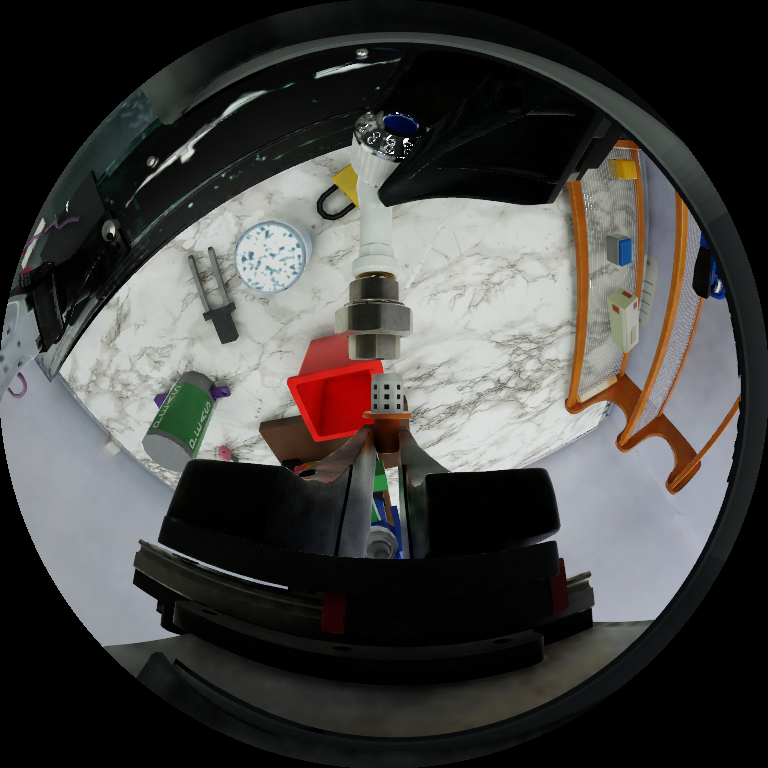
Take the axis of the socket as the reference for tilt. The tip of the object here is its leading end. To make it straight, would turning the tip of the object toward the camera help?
Yes
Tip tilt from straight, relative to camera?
6.8° away from the camera.
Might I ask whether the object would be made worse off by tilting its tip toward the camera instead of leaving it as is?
No
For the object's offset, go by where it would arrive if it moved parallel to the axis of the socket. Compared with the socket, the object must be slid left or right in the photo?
Left
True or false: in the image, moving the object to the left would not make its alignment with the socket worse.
True
